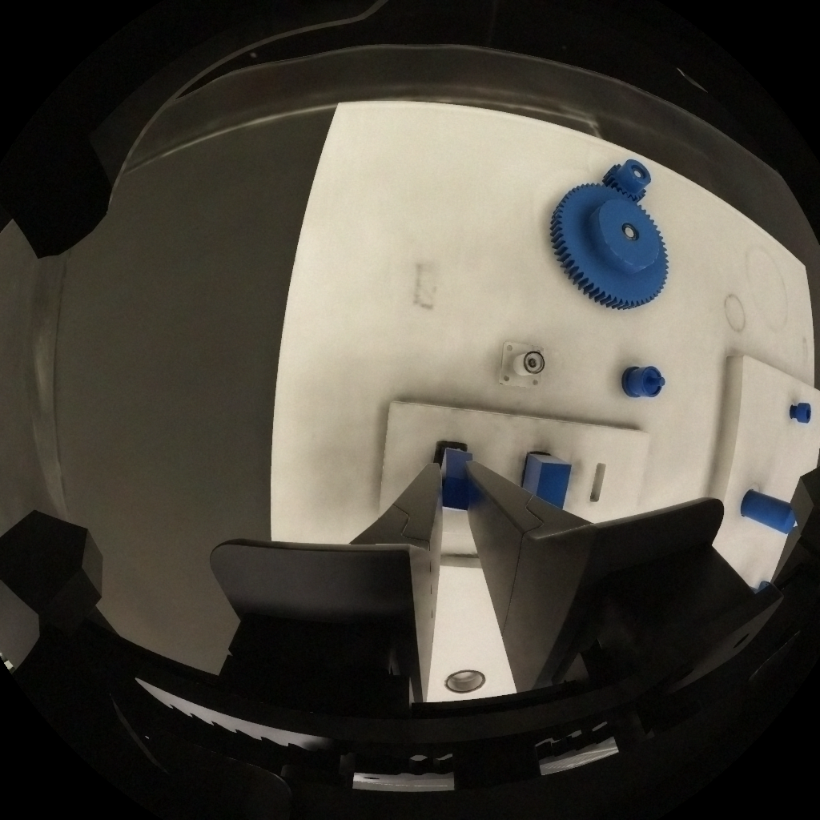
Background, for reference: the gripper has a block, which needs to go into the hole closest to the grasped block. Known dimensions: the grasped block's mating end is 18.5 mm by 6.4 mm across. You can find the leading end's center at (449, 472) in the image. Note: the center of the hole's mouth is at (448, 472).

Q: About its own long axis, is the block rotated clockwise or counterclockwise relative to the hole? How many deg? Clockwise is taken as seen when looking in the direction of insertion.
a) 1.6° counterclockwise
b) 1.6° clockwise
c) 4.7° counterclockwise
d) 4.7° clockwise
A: d
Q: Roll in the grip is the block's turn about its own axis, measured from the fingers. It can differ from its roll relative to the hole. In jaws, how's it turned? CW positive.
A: +14.4°
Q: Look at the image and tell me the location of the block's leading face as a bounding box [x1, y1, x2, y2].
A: [436, 447, 463, 496]
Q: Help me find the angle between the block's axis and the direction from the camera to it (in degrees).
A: 15.2°
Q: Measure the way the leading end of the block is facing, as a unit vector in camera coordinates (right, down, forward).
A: [0.03, -0.06, 1.00]
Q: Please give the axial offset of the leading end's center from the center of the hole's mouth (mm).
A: 0 mm
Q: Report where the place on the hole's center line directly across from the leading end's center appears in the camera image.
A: (448, 472)
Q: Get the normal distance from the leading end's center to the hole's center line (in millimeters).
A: 1 mm
